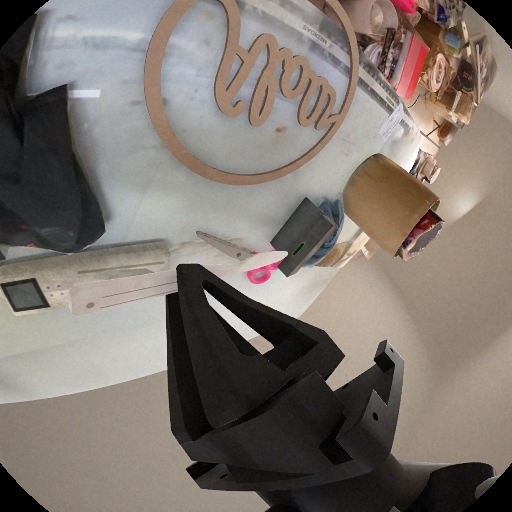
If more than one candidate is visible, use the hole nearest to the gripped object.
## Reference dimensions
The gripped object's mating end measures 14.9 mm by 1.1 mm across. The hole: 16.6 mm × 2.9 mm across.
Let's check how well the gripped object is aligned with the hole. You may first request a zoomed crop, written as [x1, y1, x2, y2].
[230, 200, 330, 300]
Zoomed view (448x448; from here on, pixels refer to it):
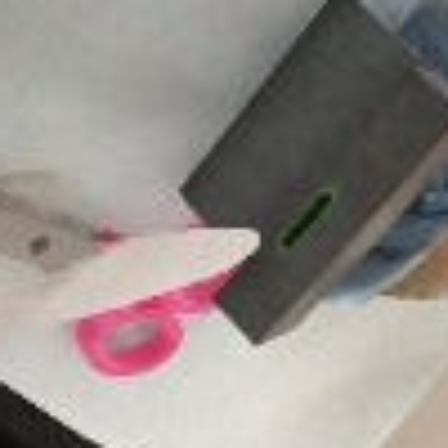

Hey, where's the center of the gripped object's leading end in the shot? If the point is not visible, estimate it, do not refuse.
(253, 247)

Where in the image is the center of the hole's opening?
(306, 221)

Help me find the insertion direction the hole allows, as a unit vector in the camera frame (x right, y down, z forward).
[0.52, -0.10, 0.85]

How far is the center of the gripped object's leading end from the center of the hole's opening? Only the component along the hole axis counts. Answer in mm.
Unclear from this far: roughly 0 to 23 mm. A closer look would settle it.

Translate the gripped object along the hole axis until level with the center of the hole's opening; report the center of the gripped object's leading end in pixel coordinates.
(270, 243)

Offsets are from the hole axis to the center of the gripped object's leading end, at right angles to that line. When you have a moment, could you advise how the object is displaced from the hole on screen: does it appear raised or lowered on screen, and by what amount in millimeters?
Lowered, 3.2 mm

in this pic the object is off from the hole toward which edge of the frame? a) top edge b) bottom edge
b

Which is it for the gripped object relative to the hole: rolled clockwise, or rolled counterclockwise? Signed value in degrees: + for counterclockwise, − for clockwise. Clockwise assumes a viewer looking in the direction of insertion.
1

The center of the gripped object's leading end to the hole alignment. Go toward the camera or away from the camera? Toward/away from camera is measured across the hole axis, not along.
Toward

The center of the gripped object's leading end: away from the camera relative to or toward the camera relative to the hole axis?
Away

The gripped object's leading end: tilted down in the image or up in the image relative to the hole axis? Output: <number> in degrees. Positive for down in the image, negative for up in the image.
1
